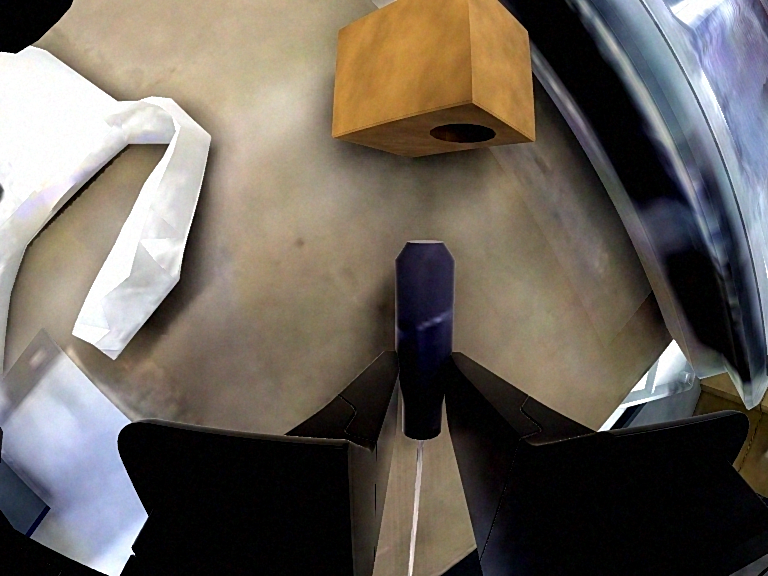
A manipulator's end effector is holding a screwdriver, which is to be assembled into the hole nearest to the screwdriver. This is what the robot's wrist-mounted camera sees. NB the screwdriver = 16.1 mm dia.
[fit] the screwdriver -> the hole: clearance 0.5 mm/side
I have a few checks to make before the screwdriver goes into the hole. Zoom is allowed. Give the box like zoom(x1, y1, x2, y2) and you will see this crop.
zoom(260, 50, 670, 460)
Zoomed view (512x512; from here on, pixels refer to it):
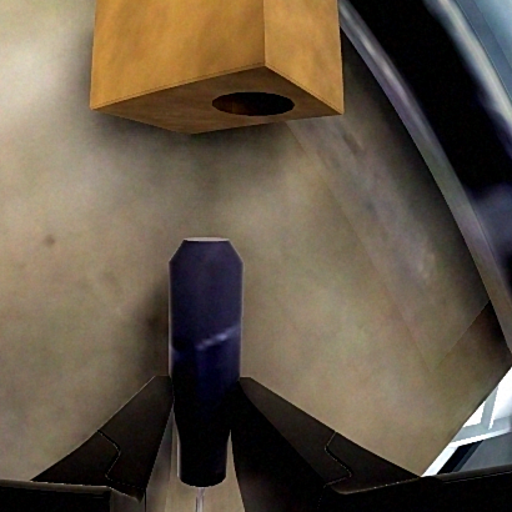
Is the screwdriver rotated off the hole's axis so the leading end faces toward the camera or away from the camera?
Toward
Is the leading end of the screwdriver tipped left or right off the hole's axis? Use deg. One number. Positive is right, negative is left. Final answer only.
-1.0
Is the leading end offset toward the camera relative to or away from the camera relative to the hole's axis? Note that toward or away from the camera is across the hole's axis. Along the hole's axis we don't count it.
Away
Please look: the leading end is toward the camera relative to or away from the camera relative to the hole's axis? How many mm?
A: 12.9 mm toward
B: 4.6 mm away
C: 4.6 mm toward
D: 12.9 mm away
B
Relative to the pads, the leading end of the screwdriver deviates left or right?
Left
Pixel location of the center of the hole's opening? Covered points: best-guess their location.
(253, 104)
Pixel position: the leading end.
(206, 239)
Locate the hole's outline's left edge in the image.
(211, 103)
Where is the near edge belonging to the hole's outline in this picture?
(255, 91)
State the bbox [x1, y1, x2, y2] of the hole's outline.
[212, 92, 294, 115]
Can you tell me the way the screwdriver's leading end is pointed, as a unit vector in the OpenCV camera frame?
[-0.01, -0.98, -0.21]
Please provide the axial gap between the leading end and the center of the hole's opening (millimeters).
27.8
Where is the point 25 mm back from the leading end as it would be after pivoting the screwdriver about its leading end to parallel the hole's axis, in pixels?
(202, 356)
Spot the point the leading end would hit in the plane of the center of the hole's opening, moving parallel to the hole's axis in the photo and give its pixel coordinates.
(209, 109)
